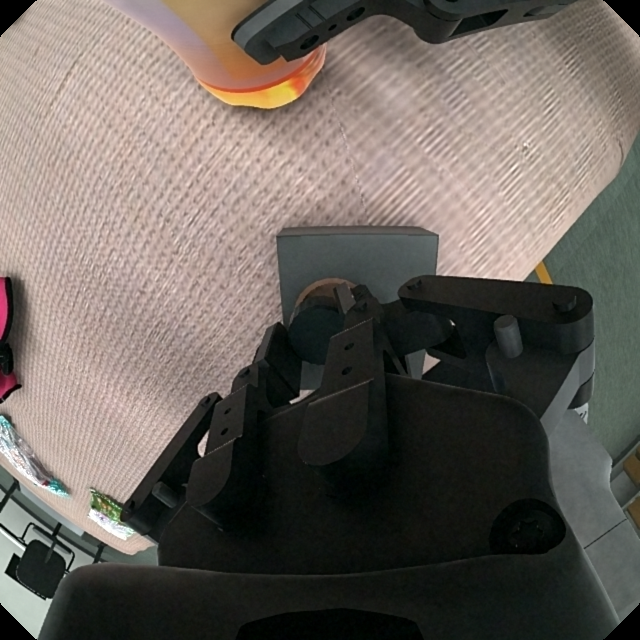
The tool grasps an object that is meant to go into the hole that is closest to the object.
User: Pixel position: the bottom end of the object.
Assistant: (321, 325)
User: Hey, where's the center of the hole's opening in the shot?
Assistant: (332, 315)
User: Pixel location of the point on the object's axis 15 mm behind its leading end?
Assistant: (321, 338)
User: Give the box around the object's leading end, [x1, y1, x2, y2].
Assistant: [289, 295, 352, 353]
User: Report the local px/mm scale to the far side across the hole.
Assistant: 1.7
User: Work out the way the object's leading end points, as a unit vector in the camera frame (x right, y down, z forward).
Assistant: [0.00, -0.36, 0.93]
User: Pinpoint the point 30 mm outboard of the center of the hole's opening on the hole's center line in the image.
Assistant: (335, 342)
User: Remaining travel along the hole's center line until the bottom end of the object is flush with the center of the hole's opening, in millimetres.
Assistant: 12.0 mm
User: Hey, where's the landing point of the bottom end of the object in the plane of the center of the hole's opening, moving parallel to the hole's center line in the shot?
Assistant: (320, 315)
